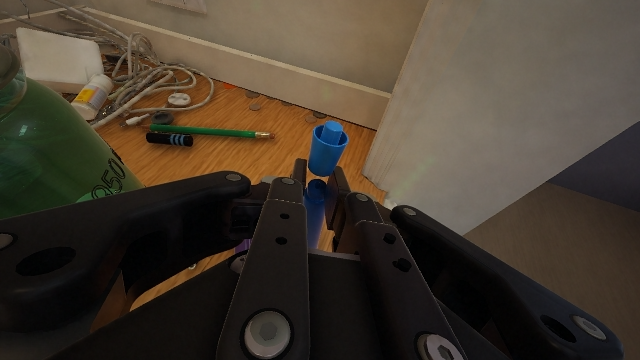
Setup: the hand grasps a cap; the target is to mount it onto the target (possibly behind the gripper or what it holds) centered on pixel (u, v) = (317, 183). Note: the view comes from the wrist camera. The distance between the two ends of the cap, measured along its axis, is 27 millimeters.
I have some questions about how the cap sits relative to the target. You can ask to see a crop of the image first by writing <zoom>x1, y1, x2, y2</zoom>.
<zoom>270, 110, 370, 210</zoom>
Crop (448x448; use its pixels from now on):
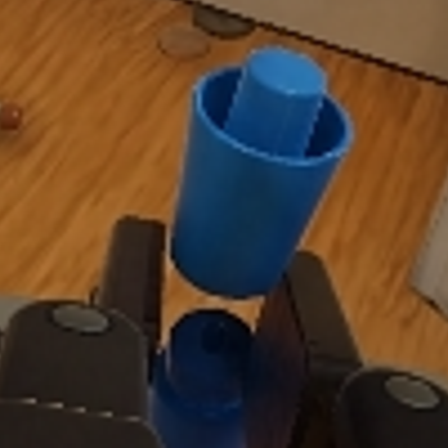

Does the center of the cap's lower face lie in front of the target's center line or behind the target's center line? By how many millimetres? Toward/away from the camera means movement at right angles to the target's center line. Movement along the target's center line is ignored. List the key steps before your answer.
Bottom at (225, 259), target at (214, 327)
Gap along the axis ≈ 14.3 mm
Pushed straight on, it lands at (214, 329)
Its miss has a component of 2.2 px toward the viewer
Scale that way ≈ 5.83 px/mm
Offset = 2.2 / 5.83 = 0.4 mm
Answer: In front, 0.4 mm

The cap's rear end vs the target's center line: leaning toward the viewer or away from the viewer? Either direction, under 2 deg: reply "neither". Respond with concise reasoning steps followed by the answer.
Bottom at (225, 259)
20 mm back along its center line: (268, 127)
If it were straight, that would be at (245, 135)
The difference has a component of 14.1 px away from the viewer
At about 6.07 px/mm, that's 14.1 / 6.07 = 2.3 mm
Its rear end leans asin(2.3 / 20) = 7° that way, so its bottom points toward the viewer
Answer: Away

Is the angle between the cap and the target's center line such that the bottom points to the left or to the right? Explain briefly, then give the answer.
Bottom at (225, 259)
20 mm back along its center line: (268, 127)
If it were straight, that would be at (245, 135)
The difference has a component of 22.1 px to the right
At about 9.25 px/mm, that's 22.1 / 9.25 = 2.4 mm
Its rear end leans asin(2.4 / 20) = 7° that way, so its bottom points to the left
Answer: Left

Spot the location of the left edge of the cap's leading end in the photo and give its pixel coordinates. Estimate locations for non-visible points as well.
(168, 245)

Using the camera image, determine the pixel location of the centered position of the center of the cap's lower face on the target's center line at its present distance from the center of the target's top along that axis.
(225, 257)
